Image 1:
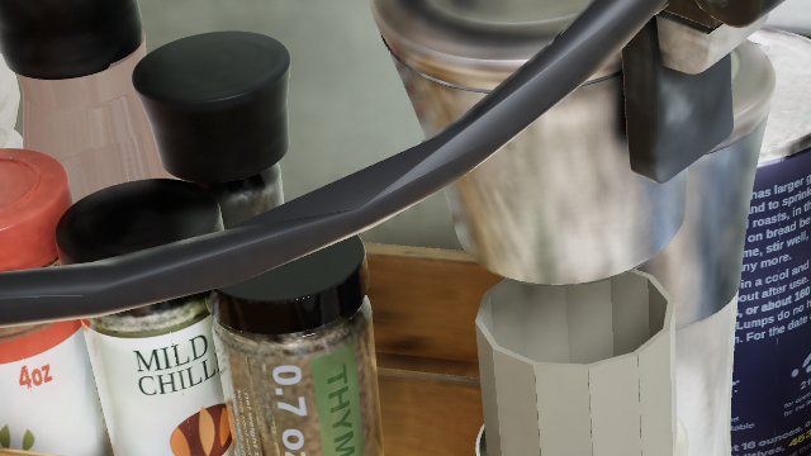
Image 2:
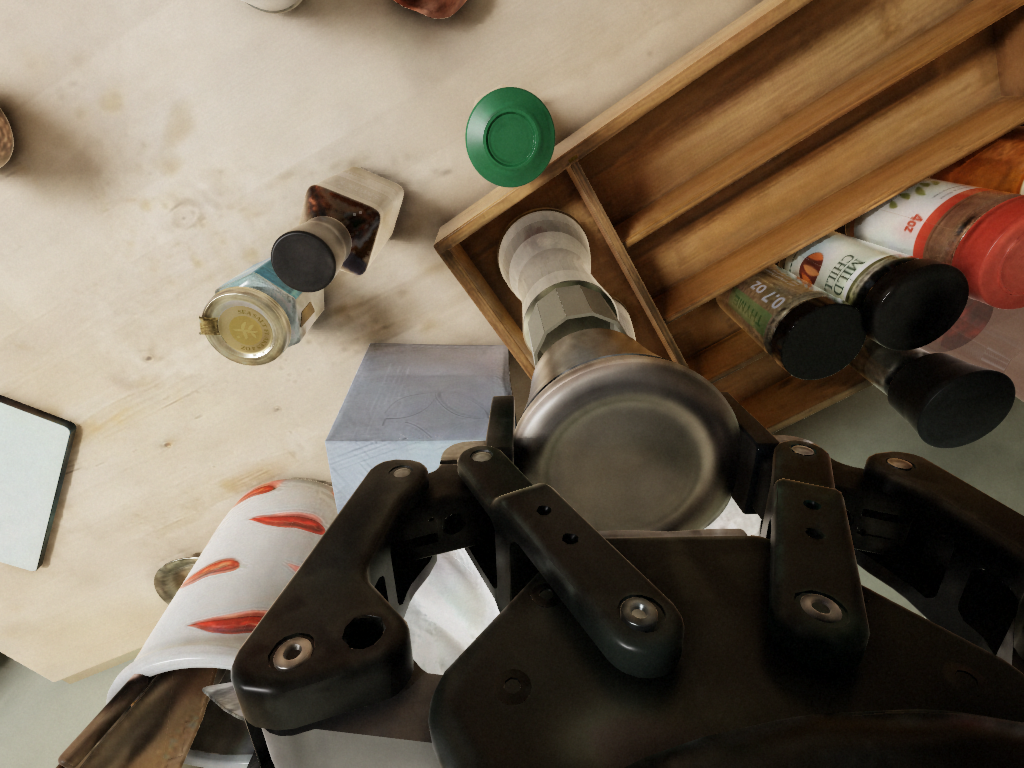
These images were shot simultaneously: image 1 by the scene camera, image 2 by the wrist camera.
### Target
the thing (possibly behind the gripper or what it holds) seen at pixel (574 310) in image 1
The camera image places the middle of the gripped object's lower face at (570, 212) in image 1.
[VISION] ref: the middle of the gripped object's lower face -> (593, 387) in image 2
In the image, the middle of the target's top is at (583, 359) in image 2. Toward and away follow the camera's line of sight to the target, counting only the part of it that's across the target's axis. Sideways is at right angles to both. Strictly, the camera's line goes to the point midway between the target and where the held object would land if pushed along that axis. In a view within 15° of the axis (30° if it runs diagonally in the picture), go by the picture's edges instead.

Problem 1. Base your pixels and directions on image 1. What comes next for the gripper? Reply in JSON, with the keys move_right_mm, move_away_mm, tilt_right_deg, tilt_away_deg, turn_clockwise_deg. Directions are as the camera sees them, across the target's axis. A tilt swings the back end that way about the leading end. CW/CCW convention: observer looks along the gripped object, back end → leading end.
{"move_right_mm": -0.2, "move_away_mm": 0.4, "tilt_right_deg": 4, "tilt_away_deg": 7, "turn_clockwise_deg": 0}
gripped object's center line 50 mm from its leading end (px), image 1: (541, 8)
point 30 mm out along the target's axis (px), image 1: (568, 190)
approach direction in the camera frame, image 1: [0.09, 0.86, 0.51]
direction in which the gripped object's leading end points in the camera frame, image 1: [0.16, 0.78, 0.61]
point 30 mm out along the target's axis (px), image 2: (596, 394)
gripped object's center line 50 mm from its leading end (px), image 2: (618, 451)
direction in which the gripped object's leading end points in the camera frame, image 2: [0.00, -0.37, 0.93]
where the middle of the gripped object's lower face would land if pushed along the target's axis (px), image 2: (582, 359)
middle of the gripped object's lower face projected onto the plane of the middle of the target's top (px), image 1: (575, 311)
